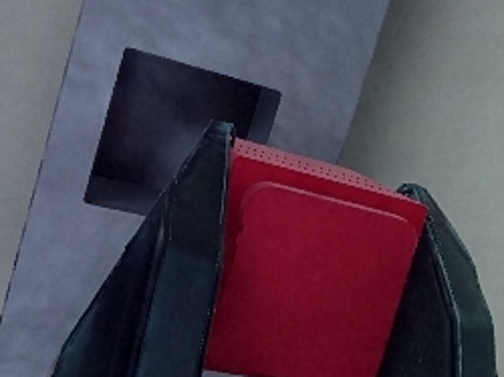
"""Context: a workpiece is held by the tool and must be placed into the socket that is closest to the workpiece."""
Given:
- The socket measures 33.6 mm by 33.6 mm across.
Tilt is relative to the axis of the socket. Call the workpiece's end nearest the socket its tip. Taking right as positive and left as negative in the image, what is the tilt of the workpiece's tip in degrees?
-3°
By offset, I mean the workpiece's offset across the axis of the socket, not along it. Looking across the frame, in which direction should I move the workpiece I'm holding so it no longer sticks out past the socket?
To the left.
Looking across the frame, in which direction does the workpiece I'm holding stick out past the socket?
To the right.
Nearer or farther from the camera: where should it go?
nearer
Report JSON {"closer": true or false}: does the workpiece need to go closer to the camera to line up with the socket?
{"closer": true}
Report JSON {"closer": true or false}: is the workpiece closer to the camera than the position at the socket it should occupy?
{"closer": false}
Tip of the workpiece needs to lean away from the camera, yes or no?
No
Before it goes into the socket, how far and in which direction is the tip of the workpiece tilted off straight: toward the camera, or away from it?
5° away from the camera
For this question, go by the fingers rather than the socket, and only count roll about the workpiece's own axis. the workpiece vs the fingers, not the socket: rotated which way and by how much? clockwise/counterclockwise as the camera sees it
counterclockwise, 2°
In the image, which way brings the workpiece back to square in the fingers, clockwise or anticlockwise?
clockwise
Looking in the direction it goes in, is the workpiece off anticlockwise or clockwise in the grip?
anticlockwise
